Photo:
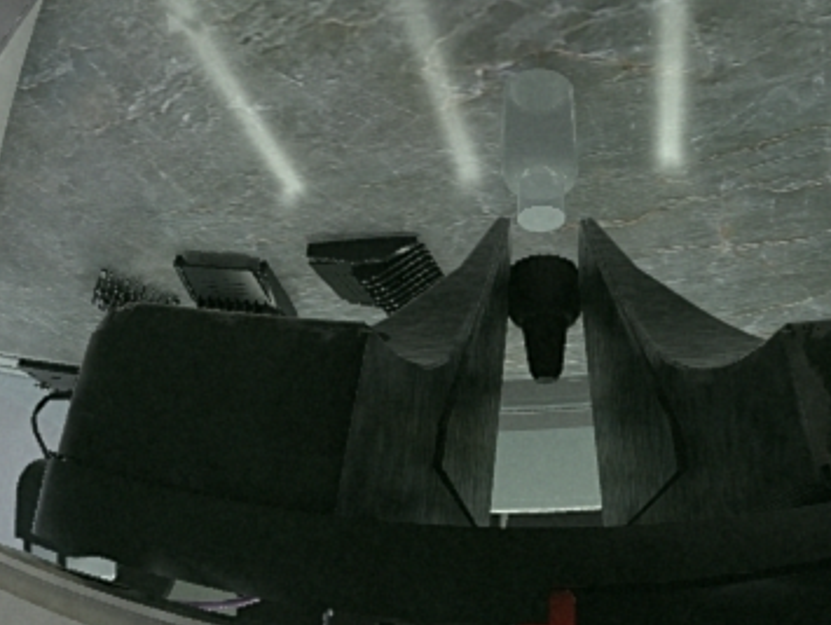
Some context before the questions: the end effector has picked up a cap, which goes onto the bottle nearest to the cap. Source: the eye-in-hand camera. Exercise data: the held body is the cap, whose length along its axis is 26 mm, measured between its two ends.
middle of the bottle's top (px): (541, 219)
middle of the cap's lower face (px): (543, 270)
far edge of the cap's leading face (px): (543, 286)
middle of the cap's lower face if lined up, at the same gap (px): (542, 286)
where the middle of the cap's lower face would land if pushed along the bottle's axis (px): (541, 202)
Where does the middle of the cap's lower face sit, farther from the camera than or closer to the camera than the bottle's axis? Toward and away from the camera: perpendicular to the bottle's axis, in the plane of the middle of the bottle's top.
closer
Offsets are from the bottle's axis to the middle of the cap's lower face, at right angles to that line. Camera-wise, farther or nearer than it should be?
Nearer
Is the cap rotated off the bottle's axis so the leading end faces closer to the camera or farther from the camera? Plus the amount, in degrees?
0 degrees
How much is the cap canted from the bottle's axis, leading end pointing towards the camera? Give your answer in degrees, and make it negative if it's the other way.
0
